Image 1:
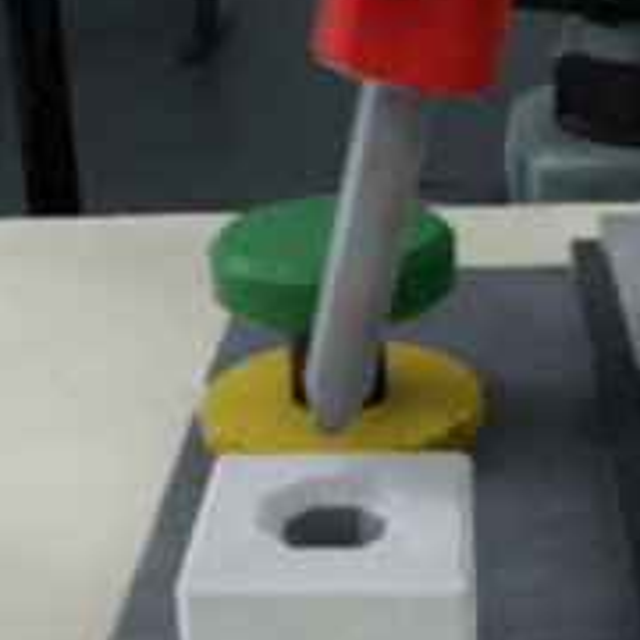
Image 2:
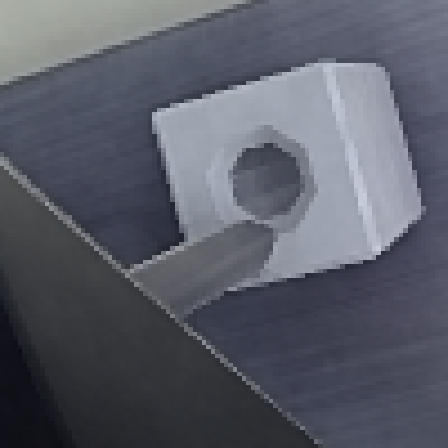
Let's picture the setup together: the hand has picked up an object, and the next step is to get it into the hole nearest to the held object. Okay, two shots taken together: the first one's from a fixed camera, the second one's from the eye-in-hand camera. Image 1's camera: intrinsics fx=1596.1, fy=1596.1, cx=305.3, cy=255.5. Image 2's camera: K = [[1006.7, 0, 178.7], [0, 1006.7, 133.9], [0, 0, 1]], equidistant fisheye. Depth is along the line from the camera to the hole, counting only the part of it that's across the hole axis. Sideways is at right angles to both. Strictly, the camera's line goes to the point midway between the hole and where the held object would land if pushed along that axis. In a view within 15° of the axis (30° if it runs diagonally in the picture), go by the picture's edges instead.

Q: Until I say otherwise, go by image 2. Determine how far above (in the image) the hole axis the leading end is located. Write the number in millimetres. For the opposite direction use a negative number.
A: -6.0
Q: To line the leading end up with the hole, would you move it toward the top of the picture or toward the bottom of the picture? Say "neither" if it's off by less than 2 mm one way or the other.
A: up
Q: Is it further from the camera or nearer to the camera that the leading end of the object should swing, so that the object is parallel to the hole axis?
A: further
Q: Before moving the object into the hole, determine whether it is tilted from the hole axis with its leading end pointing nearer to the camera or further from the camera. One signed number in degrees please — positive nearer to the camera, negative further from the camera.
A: 14
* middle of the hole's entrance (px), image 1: [332, 510]
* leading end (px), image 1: [328, 432]
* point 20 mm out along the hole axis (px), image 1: [319, 295]
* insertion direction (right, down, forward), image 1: [0.06, 0.94, 0.33]
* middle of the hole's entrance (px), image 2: [260, 183]
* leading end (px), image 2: [267, 235]
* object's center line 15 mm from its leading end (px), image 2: [196, 272]
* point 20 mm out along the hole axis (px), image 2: [201, 203]
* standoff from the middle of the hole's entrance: 4.6 mm
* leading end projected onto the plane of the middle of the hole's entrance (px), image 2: [278, 229]
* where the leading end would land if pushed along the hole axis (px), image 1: [330, 478]
